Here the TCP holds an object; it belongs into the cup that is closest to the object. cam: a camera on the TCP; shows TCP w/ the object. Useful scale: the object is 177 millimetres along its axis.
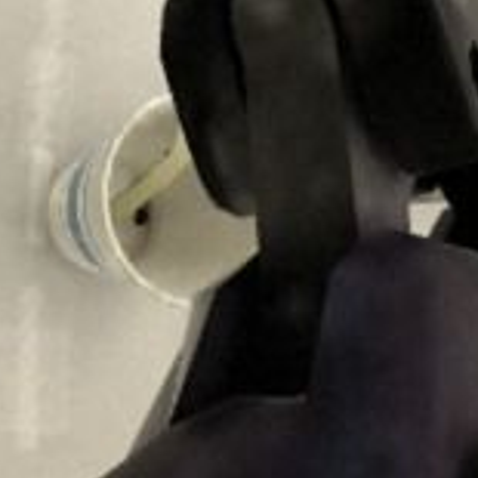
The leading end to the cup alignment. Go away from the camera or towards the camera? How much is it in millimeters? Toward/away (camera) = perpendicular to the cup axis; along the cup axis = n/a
0.8 mm away
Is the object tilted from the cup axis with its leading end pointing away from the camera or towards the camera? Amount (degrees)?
Hard to tell from this view: somewhere between 34° towards and 9° away. A closer look or another angle would help.
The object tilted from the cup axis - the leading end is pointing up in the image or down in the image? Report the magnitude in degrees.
Hard to tell from this view: probably between 18° up and 25° down. I'd look again from closer, or from another side.
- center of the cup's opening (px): [203, 198]
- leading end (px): [203, 195]
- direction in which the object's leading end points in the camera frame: [-0.56, 0.10, 0.82]
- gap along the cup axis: 1.2 mm
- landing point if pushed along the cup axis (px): [201, 196]
